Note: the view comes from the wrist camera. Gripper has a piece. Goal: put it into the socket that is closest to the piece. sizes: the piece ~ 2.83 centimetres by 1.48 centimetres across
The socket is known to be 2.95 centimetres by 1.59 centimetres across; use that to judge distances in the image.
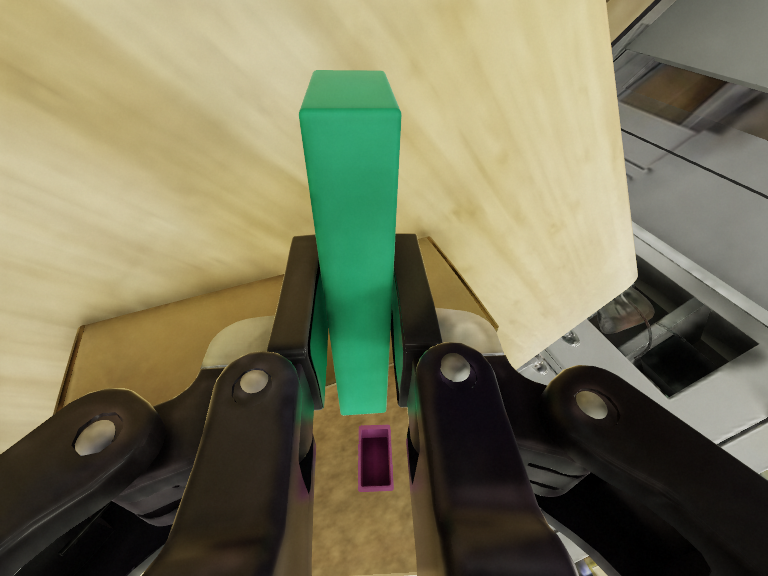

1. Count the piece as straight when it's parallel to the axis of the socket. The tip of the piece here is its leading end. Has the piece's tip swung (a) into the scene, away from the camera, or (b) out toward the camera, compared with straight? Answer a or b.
b

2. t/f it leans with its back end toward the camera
false

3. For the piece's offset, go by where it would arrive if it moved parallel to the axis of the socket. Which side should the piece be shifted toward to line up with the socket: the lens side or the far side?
the far side

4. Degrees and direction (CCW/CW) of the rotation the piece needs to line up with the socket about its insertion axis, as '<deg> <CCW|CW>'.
2 CW

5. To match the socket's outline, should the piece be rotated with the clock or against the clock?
with

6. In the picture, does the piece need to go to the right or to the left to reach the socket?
It needs to go to the right.
